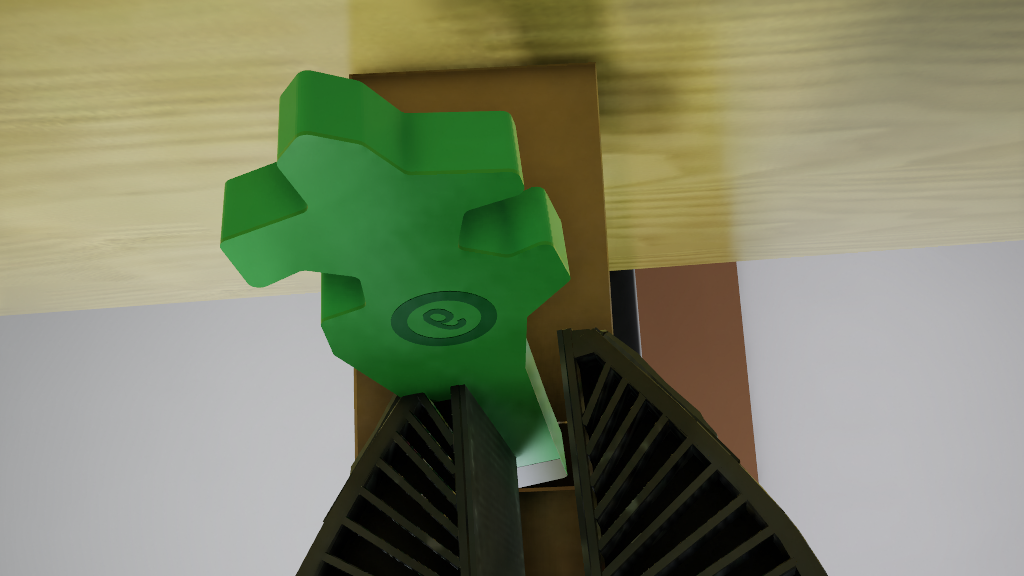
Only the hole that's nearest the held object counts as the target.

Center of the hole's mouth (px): [535, 456]
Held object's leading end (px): [524, 466]
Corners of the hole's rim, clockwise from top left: [482, 425], [585, 420], [589, 489], [485, 493]
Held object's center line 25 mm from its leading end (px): [489, 401]
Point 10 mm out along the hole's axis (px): [536, 457]
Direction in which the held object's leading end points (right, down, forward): [0.20, 0.51, 0.84]
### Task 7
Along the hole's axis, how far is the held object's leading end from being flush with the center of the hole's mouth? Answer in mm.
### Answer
Can't tell exactly from nearly end-on: about 0 to 9 mm. A side view would settle it.
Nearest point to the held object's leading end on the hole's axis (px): [535, 457]
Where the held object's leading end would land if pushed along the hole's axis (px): [524, 465]
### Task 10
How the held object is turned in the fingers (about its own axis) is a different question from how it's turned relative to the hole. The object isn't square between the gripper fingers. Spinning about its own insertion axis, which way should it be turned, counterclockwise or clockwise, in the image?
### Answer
clockwise
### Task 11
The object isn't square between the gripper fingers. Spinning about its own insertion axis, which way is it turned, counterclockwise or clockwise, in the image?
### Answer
counterclockwise
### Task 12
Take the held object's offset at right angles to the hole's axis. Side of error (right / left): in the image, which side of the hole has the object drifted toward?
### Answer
Left
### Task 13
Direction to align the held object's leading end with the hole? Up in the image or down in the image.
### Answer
Up
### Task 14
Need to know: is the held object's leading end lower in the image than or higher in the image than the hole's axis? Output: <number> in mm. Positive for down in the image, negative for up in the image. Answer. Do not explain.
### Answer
+1.4
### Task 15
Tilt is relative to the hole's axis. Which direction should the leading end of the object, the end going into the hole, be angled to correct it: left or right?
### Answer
left
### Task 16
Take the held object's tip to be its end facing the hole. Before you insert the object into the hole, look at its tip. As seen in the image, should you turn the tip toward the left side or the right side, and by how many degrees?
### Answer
The left side, 10.3 degrees
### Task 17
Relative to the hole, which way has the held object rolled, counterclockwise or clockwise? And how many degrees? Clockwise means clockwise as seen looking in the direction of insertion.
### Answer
5.9° counterclockwise
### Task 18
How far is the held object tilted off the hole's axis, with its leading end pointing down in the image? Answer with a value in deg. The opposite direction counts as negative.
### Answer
+21.3
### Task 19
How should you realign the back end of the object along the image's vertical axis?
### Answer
Tilt it down
